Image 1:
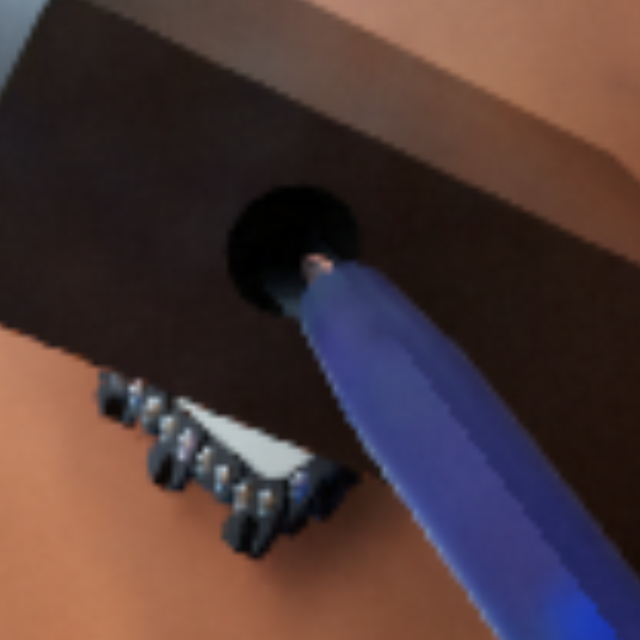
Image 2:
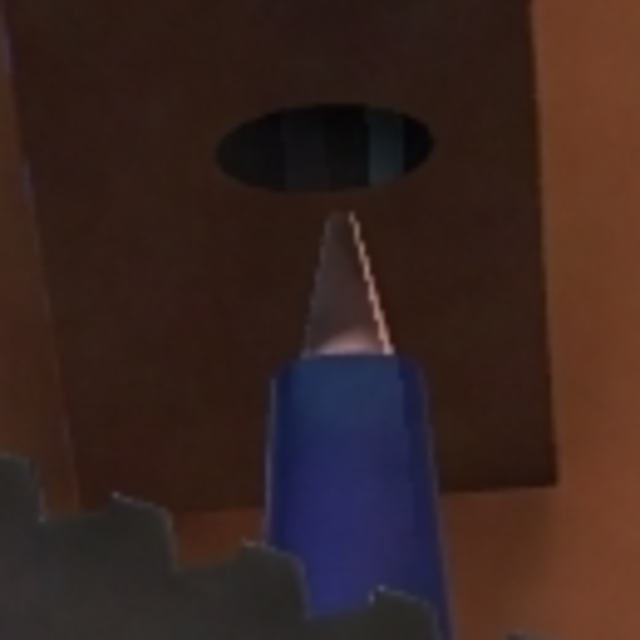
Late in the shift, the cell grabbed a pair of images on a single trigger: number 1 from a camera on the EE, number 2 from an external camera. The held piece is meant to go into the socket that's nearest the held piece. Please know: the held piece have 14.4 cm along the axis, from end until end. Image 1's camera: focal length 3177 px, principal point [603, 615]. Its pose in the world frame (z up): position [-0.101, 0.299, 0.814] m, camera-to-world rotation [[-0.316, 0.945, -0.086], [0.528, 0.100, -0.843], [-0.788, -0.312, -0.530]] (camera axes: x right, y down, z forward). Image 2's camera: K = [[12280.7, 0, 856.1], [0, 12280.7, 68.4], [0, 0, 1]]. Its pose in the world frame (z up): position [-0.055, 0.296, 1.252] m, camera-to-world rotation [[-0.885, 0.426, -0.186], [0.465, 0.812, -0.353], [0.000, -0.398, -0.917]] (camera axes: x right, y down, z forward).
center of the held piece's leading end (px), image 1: [310, 261]
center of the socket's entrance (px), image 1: [293, 250]
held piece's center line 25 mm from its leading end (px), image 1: [430, 412]
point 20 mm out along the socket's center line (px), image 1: [373, 355]
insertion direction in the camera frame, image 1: [-0.36, -0.46, 0.81]
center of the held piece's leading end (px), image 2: [340, 215]
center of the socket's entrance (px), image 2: [324, 148]
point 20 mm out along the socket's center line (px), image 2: [351, 538]
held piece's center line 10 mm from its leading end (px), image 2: [351, 415]
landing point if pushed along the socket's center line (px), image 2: [336, 147]
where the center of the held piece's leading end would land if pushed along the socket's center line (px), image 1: [296, 244]
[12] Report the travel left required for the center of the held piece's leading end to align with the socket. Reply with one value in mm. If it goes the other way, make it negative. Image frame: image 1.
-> 0.3
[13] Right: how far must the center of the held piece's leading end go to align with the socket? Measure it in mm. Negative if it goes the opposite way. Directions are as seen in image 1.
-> -0.3
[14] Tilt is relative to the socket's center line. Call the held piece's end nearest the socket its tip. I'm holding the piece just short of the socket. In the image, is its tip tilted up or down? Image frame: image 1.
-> Up
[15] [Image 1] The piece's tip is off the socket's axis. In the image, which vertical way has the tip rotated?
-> Up
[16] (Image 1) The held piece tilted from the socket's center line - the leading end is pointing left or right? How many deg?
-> left, 3°
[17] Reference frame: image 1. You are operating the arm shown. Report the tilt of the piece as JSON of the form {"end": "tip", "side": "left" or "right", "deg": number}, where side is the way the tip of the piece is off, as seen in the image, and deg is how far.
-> {"end": "tip", "side": "left", "deg": 3}
